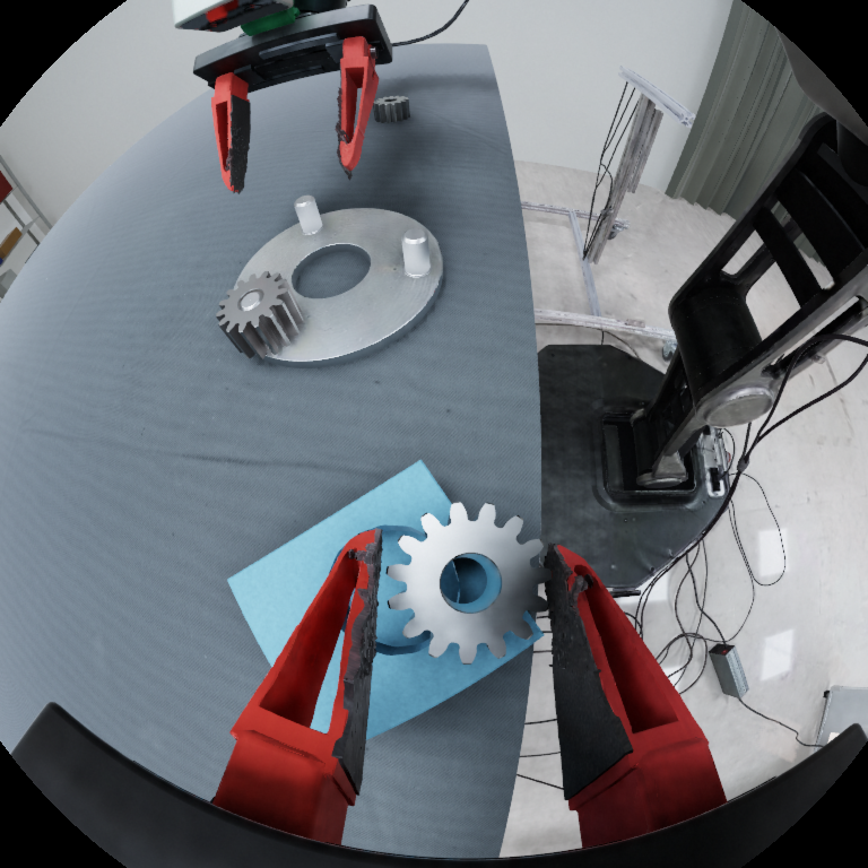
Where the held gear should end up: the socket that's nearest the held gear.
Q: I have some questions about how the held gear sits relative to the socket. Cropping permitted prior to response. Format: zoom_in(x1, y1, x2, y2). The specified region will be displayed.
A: zoom_in(220, 400, 630, 810)
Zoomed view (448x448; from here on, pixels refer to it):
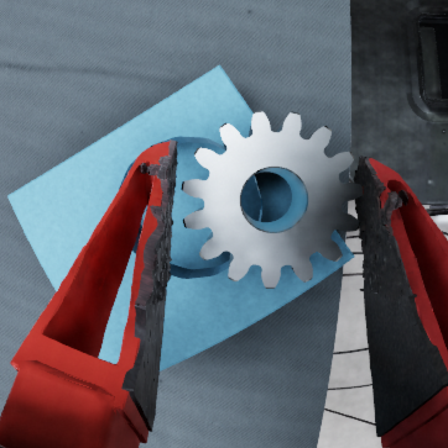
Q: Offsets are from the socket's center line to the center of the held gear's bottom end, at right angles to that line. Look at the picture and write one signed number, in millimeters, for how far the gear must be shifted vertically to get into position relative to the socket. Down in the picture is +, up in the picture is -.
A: +3.5 mm
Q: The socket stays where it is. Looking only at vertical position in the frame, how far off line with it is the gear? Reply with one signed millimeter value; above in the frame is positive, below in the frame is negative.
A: +3.5 mm
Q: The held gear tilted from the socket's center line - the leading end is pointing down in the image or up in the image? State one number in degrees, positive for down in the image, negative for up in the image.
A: -0.4
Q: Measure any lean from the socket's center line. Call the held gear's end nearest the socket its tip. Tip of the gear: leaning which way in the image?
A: Left
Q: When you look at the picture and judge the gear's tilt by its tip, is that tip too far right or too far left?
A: The tip is too far left.
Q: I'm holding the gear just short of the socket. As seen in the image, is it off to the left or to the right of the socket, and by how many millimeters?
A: To the right, 23.0 mm
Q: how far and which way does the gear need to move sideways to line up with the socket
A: 23.0 mm left
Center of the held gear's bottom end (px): (266, 197)
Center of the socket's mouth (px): (187, 208)
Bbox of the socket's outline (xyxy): [117, 136, 262, 277]
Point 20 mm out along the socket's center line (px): (176, 211)
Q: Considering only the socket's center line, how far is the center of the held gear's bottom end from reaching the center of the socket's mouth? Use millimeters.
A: Can't tell exactly from nearly end-on: about 0 to 5 mm. A look from the side would help.
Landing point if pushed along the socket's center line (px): (265, 196)
